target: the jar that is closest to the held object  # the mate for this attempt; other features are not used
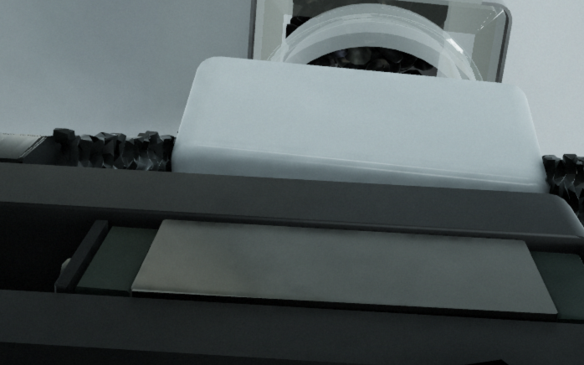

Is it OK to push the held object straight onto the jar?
Not yet. Tilt the held object's tail end 17° closer to the camera, pivoting on its leading end. Move the held object 4 mm right and 3 mm closer to the camera. Then slide it straight on.
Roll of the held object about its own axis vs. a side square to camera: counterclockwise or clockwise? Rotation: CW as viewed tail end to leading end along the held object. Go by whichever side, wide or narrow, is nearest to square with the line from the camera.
Clockwise
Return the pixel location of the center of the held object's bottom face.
x=347, y=190
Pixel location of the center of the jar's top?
x=368, y=150
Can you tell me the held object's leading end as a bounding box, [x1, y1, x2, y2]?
[196, 53, 532, 300]
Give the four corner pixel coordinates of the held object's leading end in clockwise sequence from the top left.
x=196, y=53, x=532, y=84, x=469, y=300, x=199, y=274
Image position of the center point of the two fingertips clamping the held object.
x=349, y=185
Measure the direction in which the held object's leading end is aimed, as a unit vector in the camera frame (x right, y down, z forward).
[0.06, -0.58, 0.81]
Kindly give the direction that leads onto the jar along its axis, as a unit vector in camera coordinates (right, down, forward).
[0.08, -0.32, 0.94]
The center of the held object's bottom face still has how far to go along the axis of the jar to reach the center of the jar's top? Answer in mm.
12 mm
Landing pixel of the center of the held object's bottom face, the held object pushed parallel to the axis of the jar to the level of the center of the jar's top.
x=348, y=163
